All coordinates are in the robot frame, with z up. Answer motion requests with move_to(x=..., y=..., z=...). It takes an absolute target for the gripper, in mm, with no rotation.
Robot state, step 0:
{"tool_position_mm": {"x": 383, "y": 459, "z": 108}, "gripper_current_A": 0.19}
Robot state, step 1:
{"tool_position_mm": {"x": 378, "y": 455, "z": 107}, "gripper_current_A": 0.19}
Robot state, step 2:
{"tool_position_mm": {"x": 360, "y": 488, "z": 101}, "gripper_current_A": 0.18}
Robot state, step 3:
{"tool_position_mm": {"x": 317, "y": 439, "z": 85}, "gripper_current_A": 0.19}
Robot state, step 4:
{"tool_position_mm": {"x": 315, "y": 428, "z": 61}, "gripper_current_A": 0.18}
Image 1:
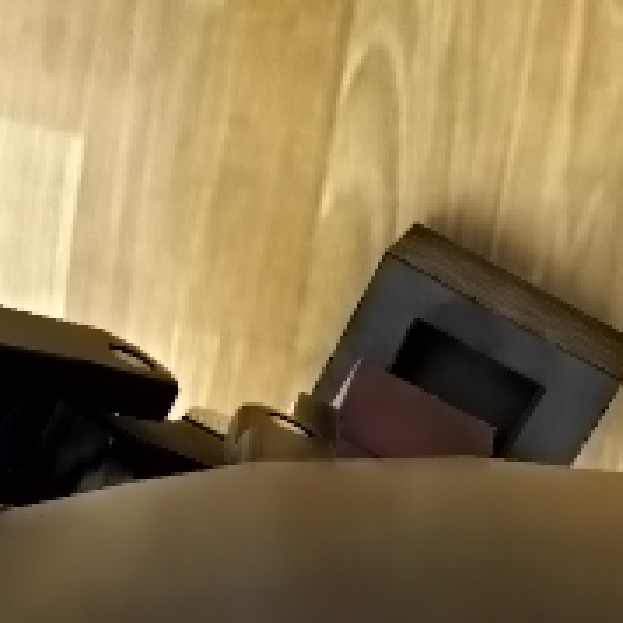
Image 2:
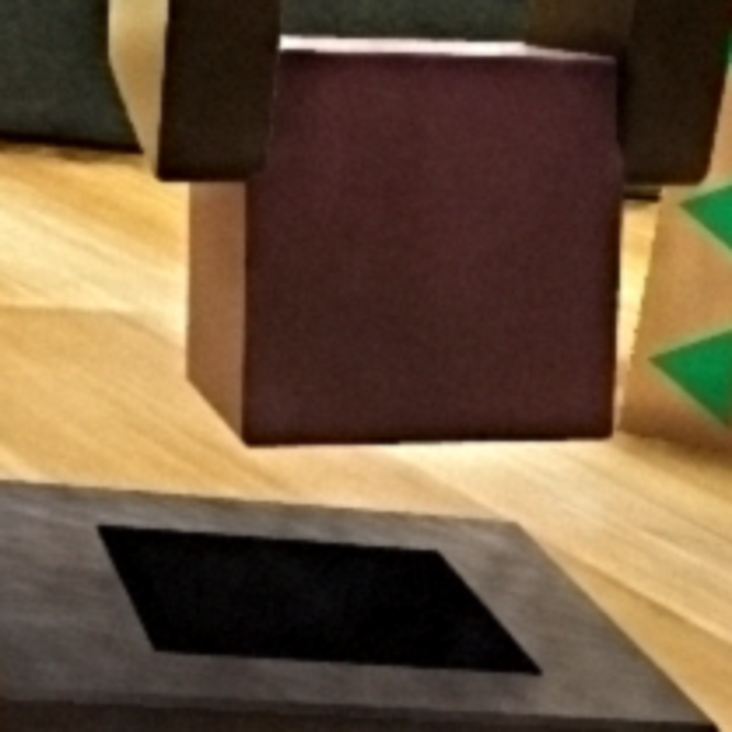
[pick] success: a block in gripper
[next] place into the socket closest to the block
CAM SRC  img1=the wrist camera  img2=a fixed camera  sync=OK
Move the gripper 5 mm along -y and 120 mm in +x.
move_to(x=435, y=423, z=61)
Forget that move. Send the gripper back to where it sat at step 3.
move_to(x=317, y=439, z=85)
